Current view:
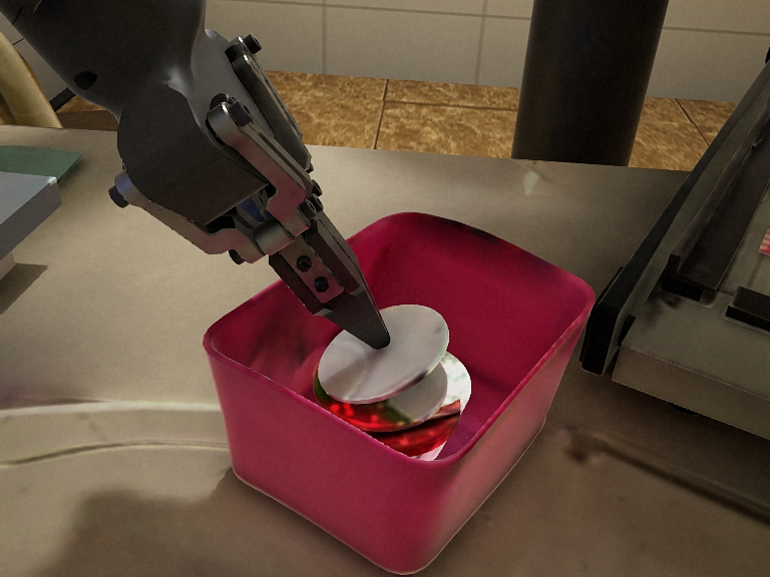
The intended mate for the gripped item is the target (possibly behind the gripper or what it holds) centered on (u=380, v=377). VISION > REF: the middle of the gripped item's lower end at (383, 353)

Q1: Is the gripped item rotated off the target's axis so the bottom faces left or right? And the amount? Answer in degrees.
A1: right, 24°
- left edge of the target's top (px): (311, 373)
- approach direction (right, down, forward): [-0.04, 0.82, 0.57]
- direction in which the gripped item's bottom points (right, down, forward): [0.36, 0.77, 0.52]
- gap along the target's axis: 12 mm
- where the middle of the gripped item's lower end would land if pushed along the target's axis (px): (382, 377)
